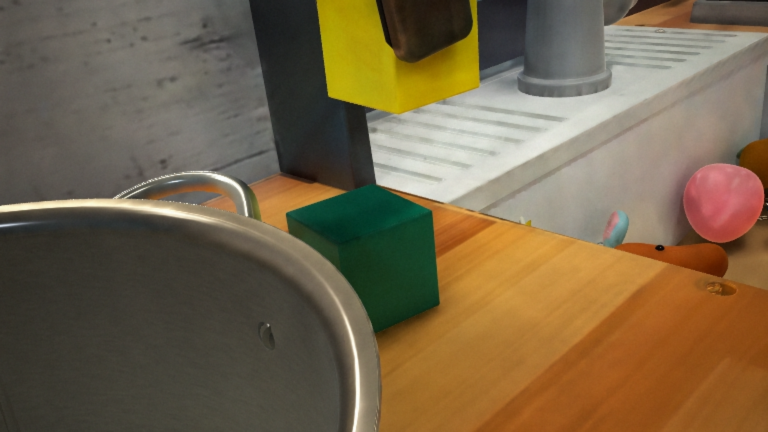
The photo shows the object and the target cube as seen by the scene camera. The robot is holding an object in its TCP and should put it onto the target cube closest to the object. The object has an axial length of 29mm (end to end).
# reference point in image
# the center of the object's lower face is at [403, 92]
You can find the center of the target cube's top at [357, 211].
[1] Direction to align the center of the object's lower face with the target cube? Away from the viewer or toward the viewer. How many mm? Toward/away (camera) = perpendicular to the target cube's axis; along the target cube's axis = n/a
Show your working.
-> Lower end at [403, 92], target cube at [357, 211]
Gap along the axis ≈ 28.6 mm
Pushed straight on, it lands at [412, 192]
Its miss has a component of 12.2 px away from the viewer
Scale that way ≈ 1.39 px/mm
Offset = 12.2 / 1.39 = 8.8 mm
So: Toward, 8.8 mm
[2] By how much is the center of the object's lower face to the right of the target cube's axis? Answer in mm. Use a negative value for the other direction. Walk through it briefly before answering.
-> Lower end at [403, 92], target cube at [357, 211]
Gap along the axis ≈ 28.6 mm
Pushed straight on, it lands at [412, 192]
Its miss has a component of 56.8 px to the right
Scale that way ≈ 3.65 px/mm
Offset = 56.8 / 3.65 = 15.6 mm
So: +15.6
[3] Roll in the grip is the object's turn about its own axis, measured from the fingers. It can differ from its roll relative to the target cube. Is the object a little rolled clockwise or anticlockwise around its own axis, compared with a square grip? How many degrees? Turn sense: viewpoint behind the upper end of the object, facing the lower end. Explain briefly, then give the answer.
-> Across its lower end, its midline runs from [361, 106] to [442, 80]
Square in the fingers, that would run from [356, 105] to [446, 81]
So it's rolled about 7° anticlockwise
So: Anticlockwise, 7°
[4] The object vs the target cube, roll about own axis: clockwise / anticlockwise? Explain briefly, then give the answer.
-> Across its lower end, its midline runs from [361, 106] to [442, 80]
Matched to the target cube, that would run from [357, 105] to [446, 81]
So it's rolled about 6° anticlockwise
So: Anticlockwise
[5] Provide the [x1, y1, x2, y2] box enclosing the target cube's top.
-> [283, 182, 434, 245]
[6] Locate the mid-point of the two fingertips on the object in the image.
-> [395, 45]
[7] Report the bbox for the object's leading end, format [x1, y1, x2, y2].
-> [327, 73, 480, 115]
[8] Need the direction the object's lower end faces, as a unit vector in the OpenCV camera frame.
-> [0.09, 0.91, 0.41]
